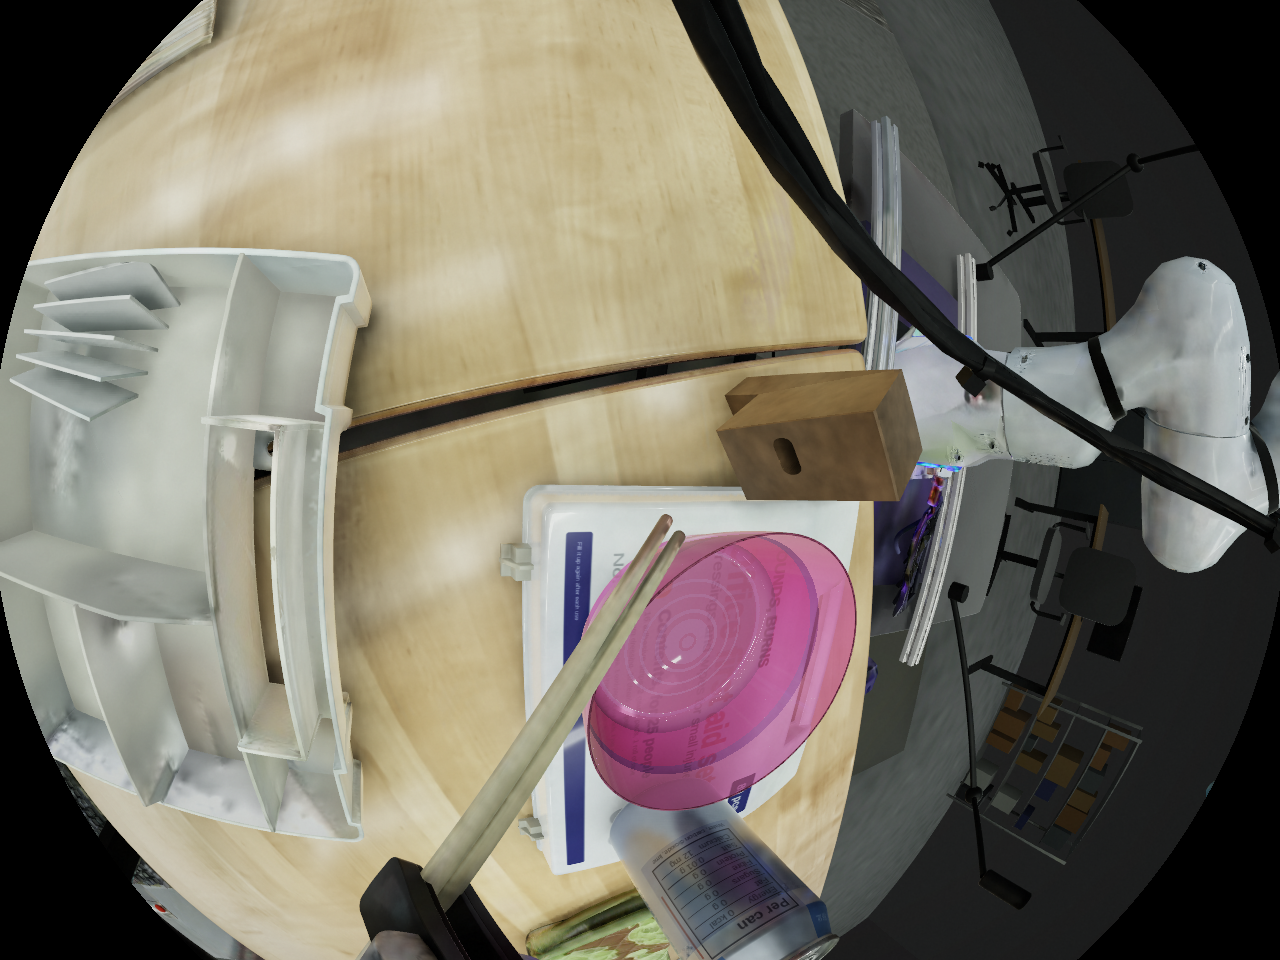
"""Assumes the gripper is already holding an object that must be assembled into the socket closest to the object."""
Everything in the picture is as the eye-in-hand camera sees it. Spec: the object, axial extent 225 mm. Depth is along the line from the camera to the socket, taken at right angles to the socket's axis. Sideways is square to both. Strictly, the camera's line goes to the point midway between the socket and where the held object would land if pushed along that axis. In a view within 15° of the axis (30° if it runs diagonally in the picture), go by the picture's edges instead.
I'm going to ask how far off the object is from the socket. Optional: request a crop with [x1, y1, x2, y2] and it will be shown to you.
[530, 360, 830, 660]
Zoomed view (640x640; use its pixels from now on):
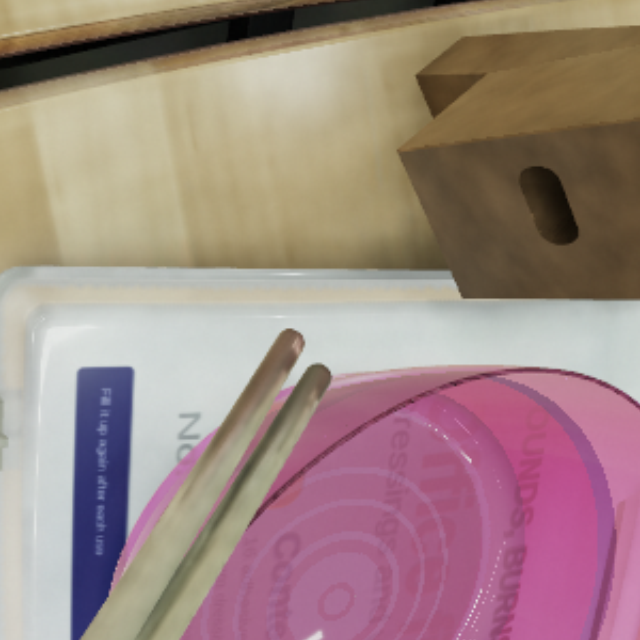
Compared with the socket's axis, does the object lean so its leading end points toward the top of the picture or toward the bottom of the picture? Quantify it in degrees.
Up, 14°
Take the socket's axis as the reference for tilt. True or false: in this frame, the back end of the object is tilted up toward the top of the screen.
False
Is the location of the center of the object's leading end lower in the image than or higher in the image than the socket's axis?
Higher
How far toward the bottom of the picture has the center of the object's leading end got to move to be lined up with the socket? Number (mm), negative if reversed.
10.2
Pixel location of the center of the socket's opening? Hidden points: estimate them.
(548, 206)
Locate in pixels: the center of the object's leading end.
(309, 351)
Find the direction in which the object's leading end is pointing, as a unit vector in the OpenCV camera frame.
[0.49, -0.69, 0.54]
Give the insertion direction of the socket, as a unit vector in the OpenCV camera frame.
[0.67, -0.54, 0.51]
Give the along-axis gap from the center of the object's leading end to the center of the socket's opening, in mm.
52.3 mm
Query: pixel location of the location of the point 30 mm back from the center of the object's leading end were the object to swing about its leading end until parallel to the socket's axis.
(150, 498)
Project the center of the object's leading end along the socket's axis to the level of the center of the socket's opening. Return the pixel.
(506, 162)
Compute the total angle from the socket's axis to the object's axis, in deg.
14°
